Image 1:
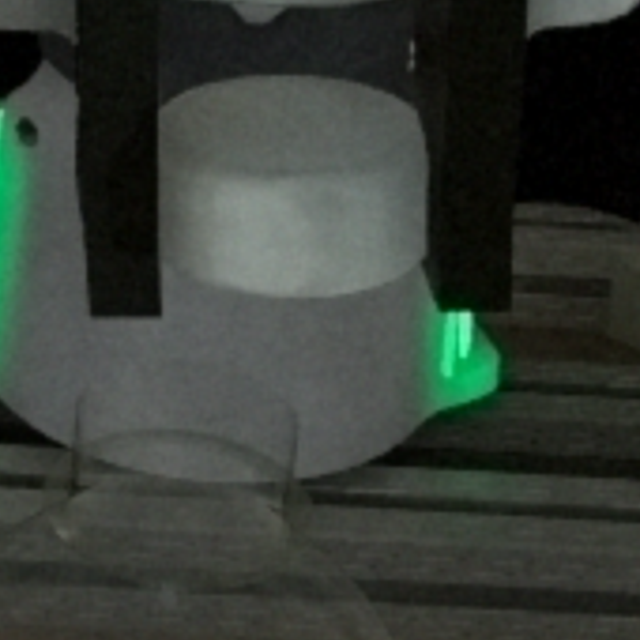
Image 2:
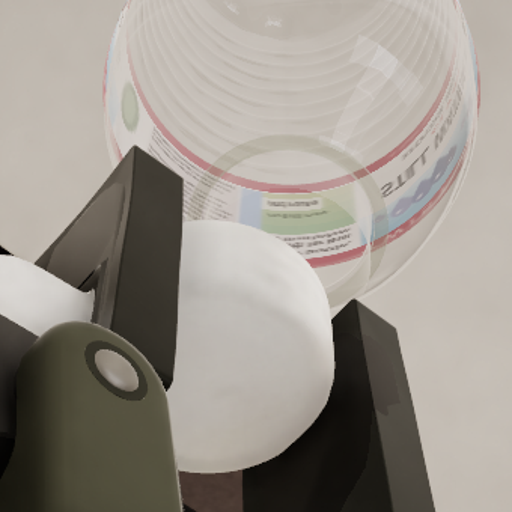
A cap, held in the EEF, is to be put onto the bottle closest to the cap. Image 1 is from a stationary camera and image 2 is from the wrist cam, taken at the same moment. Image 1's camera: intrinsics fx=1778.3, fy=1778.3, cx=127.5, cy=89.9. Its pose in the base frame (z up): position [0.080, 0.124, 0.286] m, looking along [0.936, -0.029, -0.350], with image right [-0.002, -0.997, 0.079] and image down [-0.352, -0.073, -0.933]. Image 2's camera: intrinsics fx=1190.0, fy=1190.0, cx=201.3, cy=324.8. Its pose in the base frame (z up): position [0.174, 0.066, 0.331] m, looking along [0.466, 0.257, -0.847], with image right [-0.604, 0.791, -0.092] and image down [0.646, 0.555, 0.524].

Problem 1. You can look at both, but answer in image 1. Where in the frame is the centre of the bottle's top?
(187, 414)
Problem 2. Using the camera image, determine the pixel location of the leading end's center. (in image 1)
(286, 231)
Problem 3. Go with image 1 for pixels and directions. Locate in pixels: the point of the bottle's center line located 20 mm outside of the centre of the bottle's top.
(206, 233)
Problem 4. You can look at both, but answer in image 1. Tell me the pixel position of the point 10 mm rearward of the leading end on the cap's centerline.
(288, 137)
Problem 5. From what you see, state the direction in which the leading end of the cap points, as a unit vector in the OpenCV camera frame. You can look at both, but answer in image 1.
[0.02, 0.93, 0.37]
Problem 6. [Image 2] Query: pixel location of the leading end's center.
(207, 324)
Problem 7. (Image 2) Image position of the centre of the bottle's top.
(284, 265)
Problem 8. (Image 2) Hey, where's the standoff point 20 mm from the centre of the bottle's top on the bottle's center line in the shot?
(278, 348)
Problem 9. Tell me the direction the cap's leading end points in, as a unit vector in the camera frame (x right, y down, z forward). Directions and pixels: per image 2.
[0.01, -0.56, 0.83]
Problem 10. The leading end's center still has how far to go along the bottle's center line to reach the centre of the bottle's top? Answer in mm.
19.4 mm
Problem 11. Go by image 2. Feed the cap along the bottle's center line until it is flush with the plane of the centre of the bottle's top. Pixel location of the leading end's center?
(220, 246)
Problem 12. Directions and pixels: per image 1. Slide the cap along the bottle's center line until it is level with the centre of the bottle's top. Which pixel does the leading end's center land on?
(265, 403)
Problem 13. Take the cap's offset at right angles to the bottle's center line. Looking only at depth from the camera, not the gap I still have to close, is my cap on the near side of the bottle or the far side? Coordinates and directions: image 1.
It's on the far side.
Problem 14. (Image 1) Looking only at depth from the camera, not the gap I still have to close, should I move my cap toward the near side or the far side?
Toward the near side.
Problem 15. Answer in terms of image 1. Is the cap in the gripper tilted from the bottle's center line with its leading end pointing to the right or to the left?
right
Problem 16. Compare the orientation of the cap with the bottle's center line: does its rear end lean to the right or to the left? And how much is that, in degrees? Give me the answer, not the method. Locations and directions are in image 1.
left, 5°
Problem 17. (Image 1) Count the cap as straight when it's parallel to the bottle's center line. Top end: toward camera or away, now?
toward
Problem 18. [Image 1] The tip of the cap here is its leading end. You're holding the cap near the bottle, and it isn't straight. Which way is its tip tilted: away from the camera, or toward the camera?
away
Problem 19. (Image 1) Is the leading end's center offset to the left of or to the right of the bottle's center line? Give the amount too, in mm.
right, 7.7 mm
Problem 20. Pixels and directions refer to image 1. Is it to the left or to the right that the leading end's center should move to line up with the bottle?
left
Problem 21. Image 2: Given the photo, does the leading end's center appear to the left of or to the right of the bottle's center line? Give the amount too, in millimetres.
left, 8.5 mm
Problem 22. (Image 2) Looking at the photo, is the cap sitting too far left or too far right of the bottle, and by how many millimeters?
Too far left, 8.5 mm
